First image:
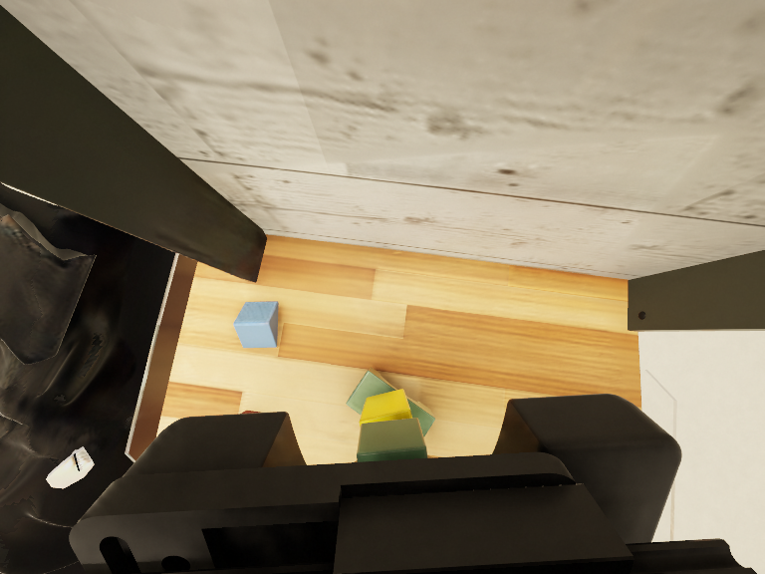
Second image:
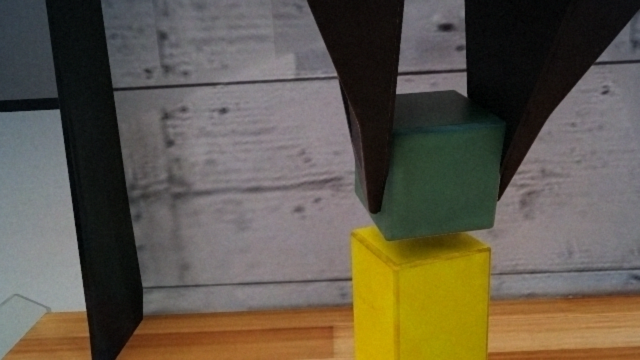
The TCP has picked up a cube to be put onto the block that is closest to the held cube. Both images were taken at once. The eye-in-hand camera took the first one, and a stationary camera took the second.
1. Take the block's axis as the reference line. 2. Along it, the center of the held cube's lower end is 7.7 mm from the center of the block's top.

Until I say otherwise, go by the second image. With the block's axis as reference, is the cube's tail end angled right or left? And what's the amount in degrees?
Right, 4°

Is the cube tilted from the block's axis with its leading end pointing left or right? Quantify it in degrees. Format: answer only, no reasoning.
Left, 4°

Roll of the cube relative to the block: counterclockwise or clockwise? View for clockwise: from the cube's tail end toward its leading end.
Clockwise

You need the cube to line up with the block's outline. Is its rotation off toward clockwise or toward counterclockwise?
It's off toward clockwise.

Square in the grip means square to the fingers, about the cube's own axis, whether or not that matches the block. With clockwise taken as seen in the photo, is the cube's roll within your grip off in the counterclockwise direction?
Yes

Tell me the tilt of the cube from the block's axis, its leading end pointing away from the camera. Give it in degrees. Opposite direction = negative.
8

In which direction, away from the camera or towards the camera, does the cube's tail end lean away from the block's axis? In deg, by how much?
Towards, 8°
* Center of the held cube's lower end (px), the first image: (392, 448)
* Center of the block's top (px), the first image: (390, 442)
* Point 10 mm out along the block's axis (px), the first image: (390, 449)
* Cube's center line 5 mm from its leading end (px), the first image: (392, 453)
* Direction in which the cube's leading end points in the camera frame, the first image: [-0.01, 0.01, 1.00]
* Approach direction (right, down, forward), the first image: [0.01, 0.15, 0.99]
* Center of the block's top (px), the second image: (417, 237)
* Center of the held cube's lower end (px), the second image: (420, 210)
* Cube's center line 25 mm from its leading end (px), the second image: (425, 123)
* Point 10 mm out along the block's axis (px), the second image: (417, 202)
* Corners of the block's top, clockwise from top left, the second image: (349, 229), (435, 213), (492, 245), (394, 266)
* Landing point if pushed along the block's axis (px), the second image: (420, 237)
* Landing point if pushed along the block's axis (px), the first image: (391, 442)
